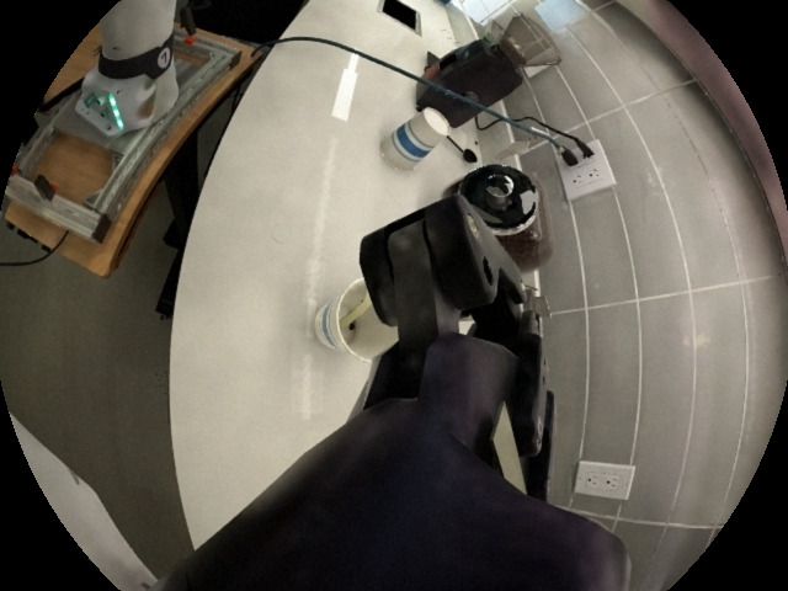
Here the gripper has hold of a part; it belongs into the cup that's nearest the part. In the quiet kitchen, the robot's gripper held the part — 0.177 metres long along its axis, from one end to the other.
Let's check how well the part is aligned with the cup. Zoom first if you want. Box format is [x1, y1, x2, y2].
[260, 260, 440, 440]
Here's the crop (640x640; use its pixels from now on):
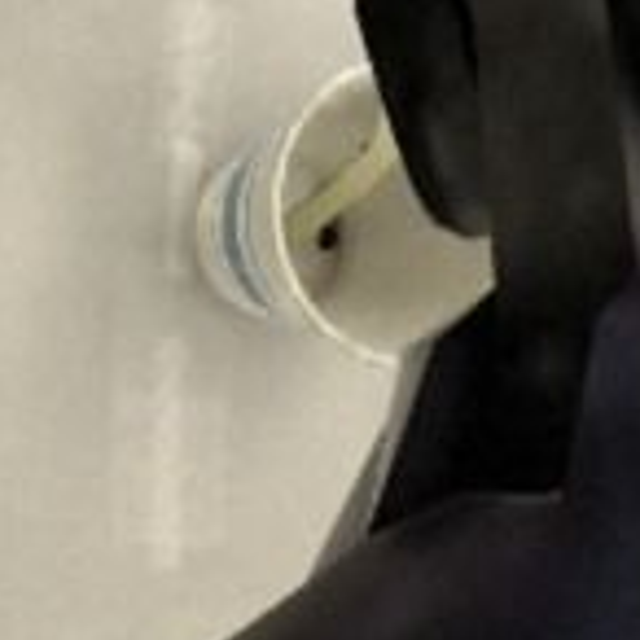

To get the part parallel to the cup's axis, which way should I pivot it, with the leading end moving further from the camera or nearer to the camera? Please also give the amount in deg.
Can't tell exactly from this view: probably between 16° nearer and 27° further. A closer look or another angle would help.

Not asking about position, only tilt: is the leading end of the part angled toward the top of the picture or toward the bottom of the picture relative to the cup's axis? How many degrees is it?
Unclear from this view: somewhere between 15° up and 28° down. A closer look or another angle would help.
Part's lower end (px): (416, 208)
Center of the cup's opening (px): (416, 211)
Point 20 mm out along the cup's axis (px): (455, 205)
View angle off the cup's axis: 31°
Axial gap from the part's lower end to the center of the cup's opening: 0.12 cm
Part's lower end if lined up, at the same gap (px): (419, 211)
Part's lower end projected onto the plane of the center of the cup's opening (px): (413, 208)
